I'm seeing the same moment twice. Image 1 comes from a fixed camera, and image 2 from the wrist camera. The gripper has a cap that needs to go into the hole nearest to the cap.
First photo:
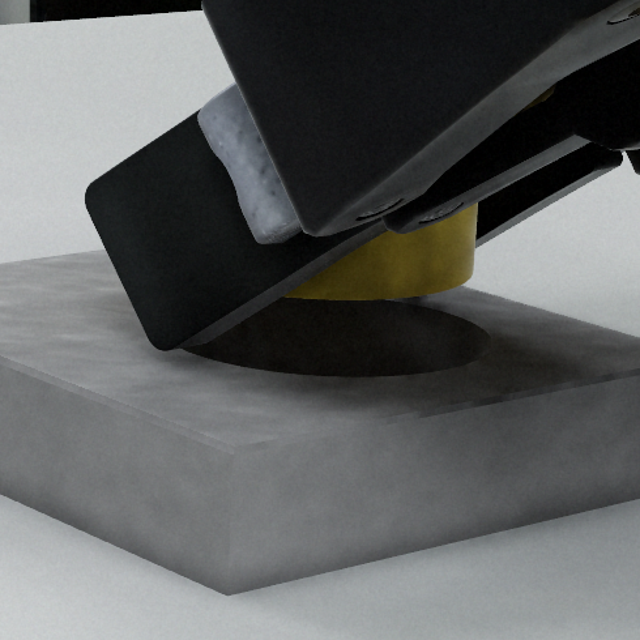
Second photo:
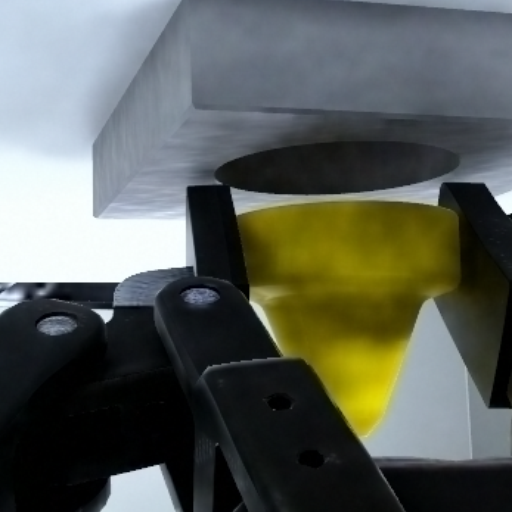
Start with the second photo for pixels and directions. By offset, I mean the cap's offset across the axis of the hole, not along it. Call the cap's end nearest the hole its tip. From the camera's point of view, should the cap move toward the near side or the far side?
Toward the near side.
